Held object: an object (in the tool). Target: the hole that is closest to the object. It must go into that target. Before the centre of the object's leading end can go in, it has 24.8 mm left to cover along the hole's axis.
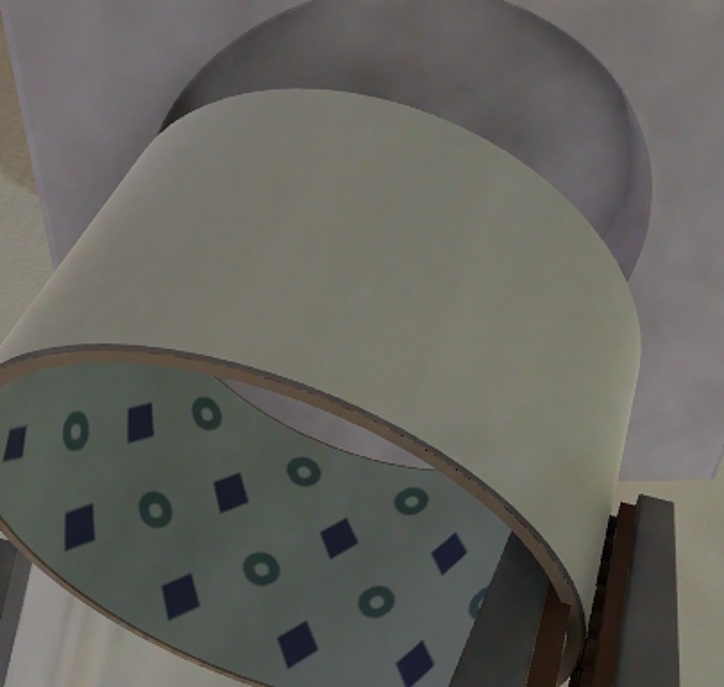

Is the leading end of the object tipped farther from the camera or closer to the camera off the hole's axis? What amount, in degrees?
Closer, 6 degrees
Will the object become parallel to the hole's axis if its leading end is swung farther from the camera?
Yes
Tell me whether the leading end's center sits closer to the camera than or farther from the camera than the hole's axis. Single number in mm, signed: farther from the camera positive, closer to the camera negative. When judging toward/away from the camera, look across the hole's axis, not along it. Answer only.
-2.9
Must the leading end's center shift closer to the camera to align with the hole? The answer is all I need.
No
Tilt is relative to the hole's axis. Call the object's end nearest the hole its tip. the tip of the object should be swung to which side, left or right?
left
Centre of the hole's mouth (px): [403, 232]
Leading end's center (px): [373, 316]
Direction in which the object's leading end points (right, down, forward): [0.26, -0.73, 0.64]
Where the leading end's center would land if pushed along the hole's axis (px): [365, 222]
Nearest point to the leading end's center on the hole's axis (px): [415, 327]
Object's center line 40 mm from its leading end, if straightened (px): [390, 527]
